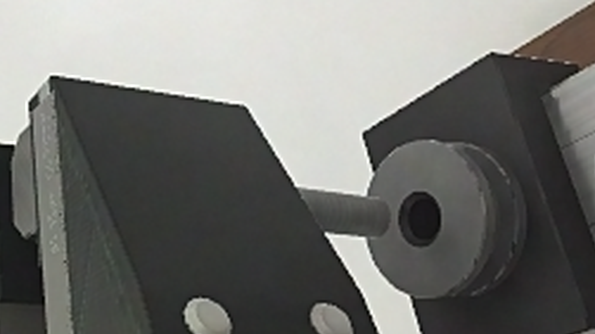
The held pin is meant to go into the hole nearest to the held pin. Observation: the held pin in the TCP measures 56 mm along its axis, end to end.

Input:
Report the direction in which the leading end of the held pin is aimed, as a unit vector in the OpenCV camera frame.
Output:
[0.87, 0.12, 0.48]
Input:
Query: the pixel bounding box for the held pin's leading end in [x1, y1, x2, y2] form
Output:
[366, 198, 395, 239]
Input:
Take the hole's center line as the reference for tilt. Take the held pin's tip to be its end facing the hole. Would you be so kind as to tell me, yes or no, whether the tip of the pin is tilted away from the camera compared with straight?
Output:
No
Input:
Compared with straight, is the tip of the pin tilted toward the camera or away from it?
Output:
The tip is tilted 3.5° toward the camera.
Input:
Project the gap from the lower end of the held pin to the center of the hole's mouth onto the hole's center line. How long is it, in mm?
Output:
8.6 mm
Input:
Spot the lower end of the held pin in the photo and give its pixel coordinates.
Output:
[380, 218]
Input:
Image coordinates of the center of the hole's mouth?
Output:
[419, 219]
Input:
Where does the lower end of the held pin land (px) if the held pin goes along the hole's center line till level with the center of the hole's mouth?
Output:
[421, 218]
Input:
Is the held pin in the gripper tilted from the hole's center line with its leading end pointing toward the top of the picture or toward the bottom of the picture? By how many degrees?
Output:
Down, 4.9°
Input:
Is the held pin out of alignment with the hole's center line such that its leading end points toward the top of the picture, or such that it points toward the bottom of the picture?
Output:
Down
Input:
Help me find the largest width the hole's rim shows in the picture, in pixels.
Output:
48 px
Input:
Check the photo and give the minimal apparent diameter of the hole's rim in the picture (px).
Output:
37 px
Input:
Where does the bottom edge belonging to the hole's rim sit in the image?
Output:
[419, 243]
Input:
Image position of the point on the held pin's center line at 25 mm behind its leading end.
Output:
[241, 201]
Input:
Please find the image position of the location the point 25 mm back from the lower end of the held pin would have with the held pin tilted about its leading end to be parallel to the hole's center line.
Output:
[247, 217]
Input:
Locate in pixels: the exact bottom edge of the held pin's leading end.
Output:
[379, 239]
